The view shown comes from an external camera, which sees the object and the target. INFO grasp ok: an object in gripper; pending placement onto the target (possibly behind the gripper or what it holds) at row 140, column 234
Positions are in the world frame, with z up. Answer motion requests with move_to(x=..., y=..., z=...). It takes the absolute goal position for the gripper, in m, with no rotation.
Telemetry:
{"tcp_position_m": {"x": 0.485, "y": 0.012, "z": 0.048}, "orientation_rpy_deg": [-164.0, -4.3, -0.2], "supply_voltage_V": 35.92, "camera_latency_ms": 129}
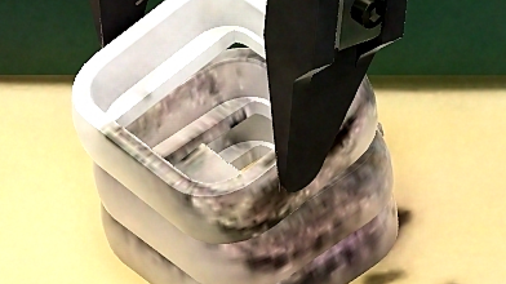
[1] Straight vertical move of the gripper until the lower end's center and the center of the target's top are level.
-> move_to(x=0.485, y=0.012, z=0.044)

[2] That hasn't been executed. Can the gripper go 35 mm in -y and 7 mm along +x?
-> move_to(x=0.492, y=-0.023, z=0.048)
